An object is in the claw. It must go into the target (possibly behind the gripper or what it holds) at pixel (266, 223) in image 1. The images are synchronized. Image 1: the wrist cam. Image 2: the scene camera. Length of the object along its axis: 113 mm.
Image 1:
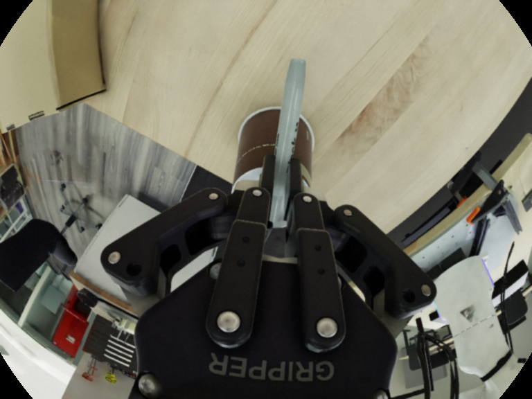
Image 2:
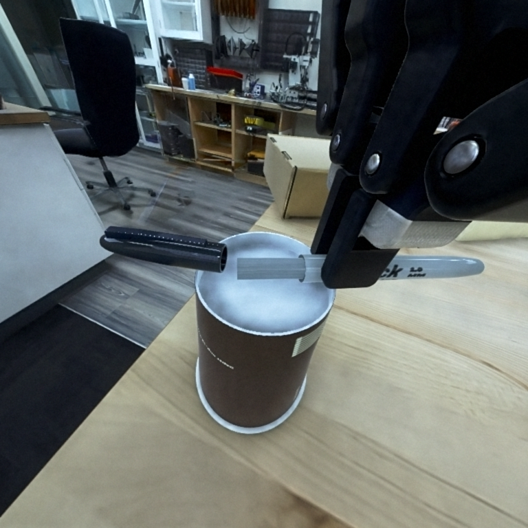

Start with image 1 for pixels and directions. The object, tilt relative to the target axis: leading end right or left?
Right
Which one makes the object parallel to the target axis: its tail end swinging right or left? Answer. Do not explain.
Right
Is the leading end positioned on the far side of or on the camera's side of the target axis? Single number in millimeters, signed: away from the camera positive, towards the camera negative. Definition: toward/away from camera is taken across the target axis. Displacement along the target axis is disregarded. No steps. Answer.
2.1
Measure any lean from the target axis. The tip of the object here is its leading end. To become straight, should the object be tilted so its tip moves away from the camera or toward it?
It should be tilted so its tip moves toward the camera.
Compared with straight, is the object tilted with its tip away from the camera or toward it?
It's tilted with its tip away from the camera.
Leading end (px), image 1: (272, 217)
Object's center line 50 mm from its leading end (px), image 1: (282, 162)
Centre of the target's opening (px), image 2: (223, 258)
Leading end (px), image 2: (237, 268)
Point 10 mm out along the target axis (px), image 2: (247, 262)
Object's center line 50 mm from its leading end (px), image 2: (352, 267)
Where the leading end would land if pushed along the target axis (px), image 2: (221, 266)
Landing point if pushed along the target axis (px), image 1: (270, 223)
